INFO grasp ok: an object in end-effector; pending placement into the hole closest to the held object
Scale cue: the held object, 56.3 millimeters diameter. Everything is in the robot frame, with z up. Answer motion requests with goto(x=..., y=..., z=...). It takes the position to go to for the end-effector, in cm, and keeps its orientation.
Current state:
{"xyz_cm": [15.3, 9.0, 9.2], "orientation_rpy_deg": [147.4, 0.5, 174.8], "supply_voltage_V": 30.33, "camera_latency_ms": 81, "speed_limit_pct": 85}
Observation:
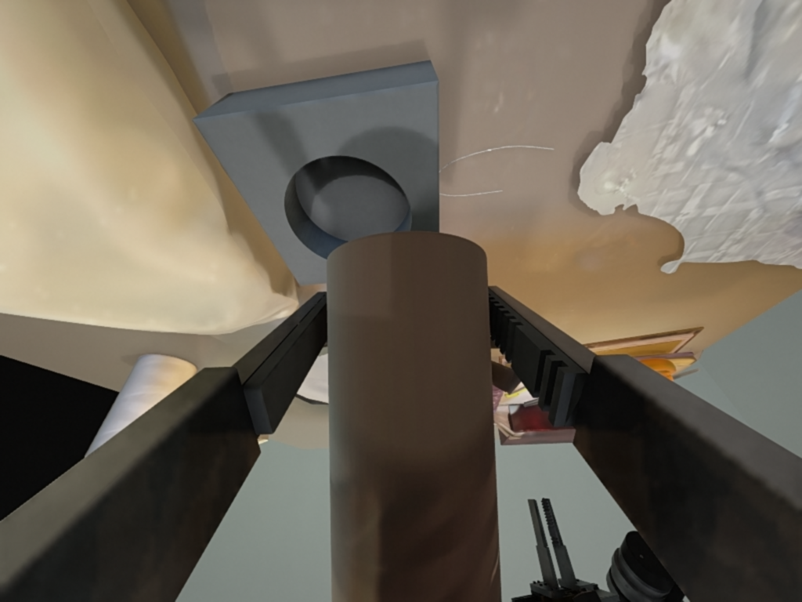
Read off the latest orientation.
[147.4, 0.5, 174.8]

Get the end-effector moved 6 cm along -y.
goto(x=15.3, y=3.0, z=9.2)
